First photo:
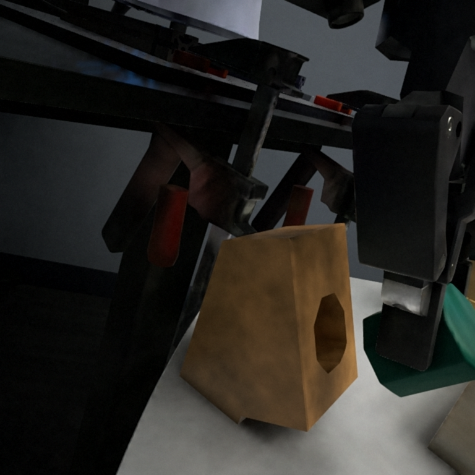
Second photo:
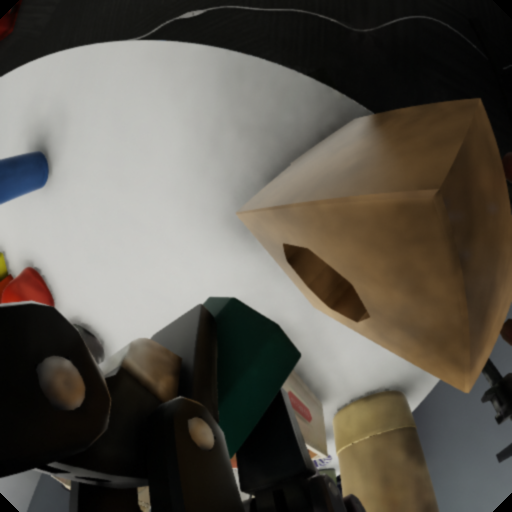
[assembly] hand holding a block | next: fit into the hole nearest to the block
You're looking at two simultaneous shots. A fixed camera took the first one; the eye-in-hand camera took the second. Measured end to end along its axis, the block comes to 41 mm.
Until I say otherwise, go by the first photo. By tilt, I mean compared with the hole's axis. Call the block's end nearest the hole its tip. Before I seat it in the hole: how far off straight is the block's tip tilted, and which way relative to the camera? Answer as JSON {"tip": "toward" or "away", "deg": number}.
{"tip": "away", "deg": 13}
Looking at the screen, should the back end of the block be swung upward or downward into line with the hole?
downward
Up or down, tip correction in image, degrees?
Up 21°
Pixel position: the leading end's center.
[386, 353]
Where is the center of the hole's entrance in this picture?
[331, 332]
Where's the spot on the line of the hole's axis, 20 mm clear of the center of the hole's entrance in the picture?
[369, 335]
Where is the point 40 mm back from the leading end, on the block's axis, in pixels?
[467, 328]
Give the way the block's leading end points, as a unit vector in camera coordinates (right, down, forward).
[-0.66, 0.43, 0.62]
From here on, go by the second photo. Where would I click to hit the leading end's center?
[255, 332]
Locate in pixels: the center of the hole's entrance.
[324, 286]
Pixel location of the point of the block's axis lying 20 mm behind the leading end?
[221, 376]
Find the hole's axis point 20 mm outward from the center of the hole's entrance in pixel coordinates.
[285, 327]
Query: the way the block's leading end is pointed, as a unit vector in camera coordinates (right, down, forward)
[0.56, -0.62, 0.55]
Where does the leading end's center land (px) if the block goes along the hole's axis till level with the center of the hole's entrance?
[310, 277]
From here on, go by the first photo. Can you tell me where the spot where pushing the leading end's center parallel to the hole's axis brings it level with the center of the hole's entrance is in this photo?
[330, 346]
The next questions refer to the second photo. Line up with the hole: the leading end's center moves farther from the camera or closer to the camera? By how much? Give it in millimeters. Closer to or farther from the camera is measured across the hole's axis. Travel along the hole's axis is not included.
closer, 4.1 mm
